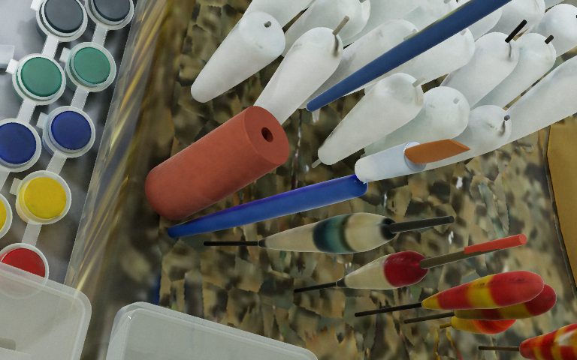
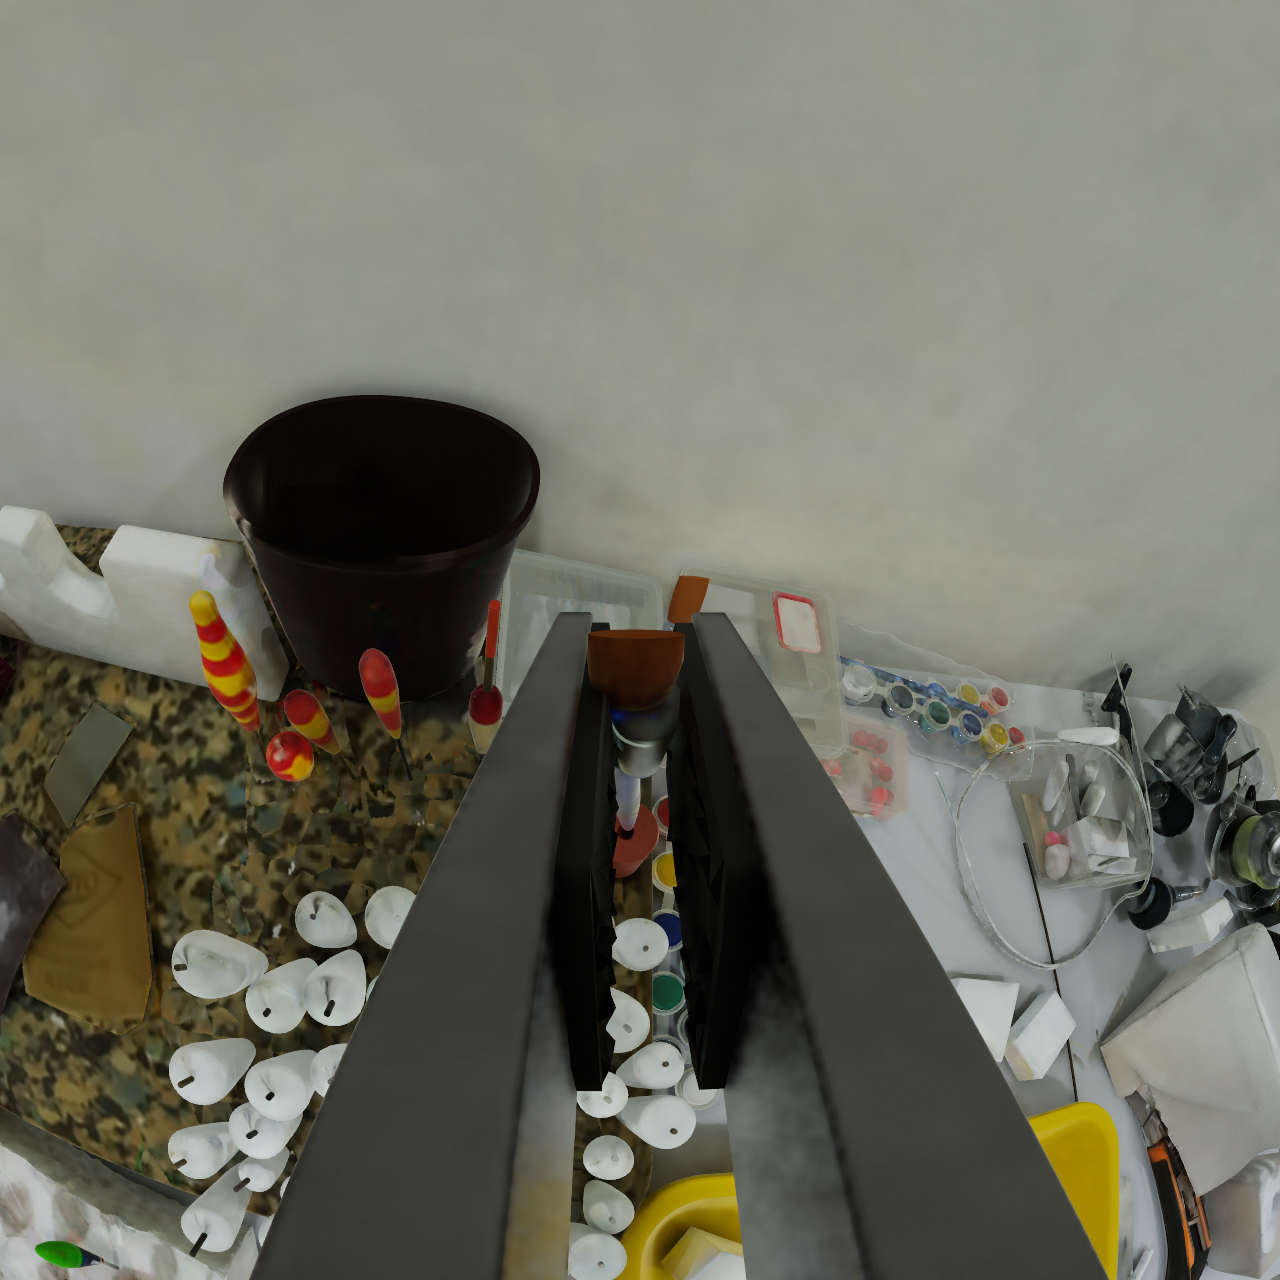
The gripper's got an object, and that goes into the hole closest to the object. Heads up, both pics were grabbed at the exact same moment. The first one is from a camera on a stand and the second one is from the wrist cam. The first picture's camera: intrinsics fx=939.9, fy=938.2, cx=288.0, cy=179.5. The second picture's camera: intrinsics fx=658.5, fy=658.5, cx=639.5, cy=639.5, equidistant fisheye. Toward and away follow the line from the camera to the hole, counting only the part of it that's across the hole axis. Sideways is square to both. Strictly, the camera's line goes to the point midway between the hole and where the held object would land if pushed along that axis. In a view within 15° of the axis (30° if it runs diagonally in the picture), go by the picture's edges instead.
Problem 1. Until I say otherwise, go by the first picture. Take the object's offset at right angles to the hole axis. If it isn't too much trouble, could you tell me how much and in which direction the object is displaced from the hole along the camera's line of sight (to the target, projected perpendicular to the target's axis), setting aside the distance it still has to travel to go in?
2.5 mm toward the camera
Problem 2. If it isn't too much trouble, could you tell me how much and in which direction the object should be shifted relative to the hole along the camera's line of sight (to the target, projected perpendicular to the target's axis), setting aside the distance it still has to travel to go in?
2.5 mm away from the camera
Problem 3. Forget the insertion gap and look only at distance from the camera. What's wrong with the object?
Too close to the camera.
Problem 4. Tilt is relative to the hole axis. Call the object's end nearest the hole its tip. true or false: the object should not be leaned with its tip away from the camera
true
